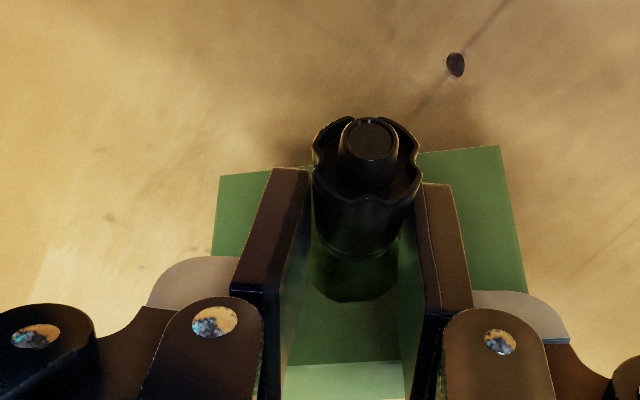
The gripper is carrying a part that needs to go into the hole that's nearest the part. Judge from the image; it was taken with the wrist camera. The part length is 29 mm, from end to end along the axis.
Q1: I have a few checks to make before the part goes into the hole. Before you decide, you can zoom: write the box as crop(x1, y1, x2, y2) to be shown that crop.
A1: crop(210, 60, 500, 350)
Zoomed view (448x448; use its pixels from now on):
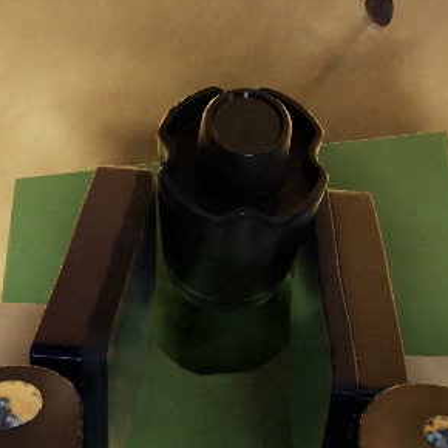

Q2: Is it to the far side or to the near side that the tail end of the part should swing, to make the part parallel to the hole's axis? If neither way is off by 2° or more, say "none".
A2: Far side

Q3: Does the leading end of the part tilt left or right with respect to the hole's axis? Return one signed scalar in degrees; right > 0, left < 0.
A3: -12.2

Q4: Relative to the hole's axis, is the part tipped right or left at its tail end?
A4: Right

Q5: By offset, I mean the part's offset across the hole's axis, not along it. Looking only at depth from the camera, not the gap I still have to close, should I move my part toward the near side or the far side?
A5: Toward the far side.

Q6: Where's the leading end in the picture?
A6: (224, 258)

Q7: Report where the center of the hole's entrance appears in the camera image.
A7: (223, 307)

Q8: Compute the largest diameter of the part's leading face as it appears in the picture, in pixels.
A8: 124 px

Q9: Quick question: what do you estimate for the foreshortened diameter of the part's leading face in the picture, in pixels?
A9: 108 px

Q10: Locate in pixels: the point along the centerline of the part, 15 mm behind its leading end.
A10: (235, 194)

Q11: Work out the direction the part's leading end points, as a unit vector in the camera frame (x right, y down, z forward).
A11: [-0.03, 0.52, 0.85]

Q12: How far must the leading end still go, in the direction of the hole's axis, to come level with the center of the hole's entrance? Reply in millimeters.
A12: 13.6 mm

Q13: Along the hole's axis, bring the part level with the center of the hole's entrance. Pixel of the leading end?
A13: (239, 307)

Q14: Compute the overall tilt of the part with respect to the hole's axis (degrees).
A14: 13.0°
